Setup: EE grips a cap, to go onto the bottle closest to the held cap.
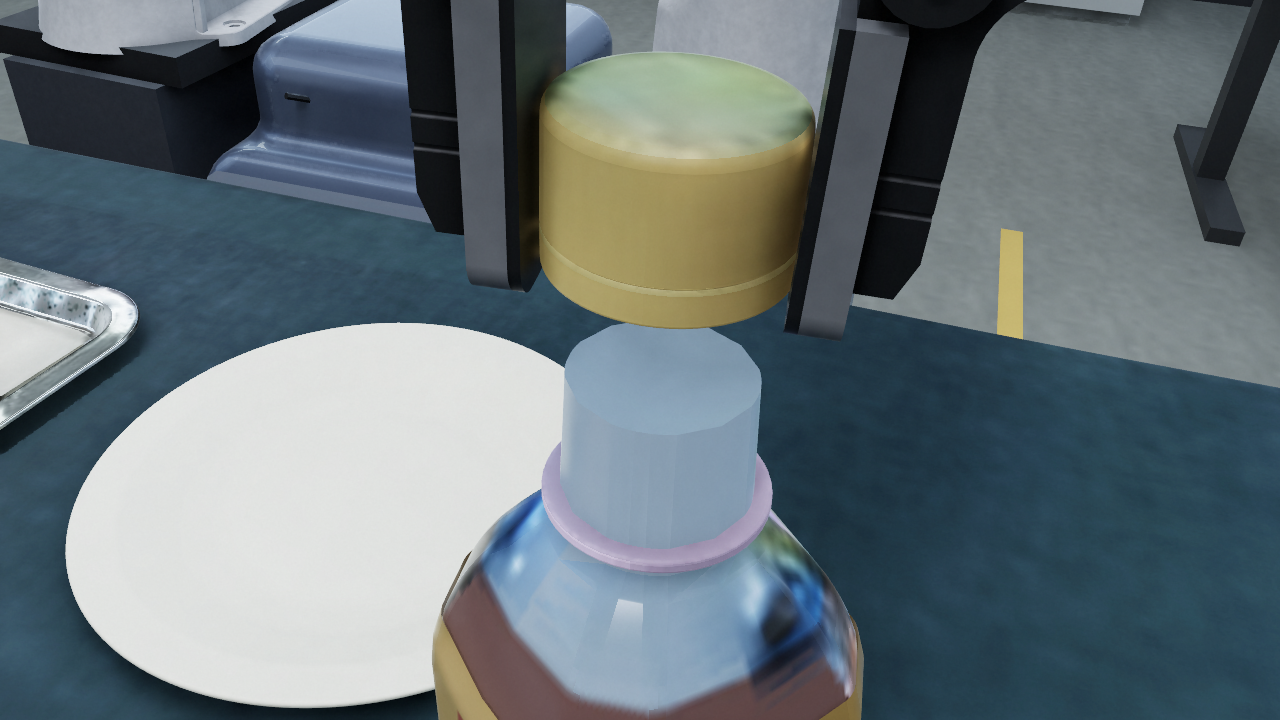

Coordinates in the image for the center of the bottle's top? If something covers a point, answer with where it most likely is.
(663, 372)
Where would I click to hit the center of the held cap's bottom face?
(668, 258)
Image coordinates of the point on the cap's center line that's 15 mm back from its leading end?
(676, 146)
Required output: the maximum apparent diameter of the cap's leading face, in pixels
257
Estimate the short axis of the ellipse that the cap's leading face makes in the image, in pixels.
131
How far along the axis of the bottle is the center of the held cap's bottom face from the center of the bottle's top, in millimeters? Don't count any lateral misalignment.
19.2 mm
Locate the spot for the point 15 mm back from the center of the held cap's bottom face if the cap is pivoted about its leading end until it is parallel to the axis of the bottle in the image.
(675, 145)
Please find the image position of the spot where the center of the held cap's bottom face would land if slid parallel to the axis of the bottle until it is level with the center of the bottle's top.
(660, 381)
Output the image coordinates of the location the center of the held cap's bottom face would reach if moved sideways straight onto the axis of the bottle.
(671, 249)
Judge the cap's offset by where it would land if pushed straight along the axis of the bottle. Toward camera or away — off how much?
2.1 mm toward the camera.
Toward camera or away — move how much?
2.1 mm away from the camera.
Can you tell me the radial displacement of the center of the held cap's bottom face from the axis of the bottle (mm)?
2.1
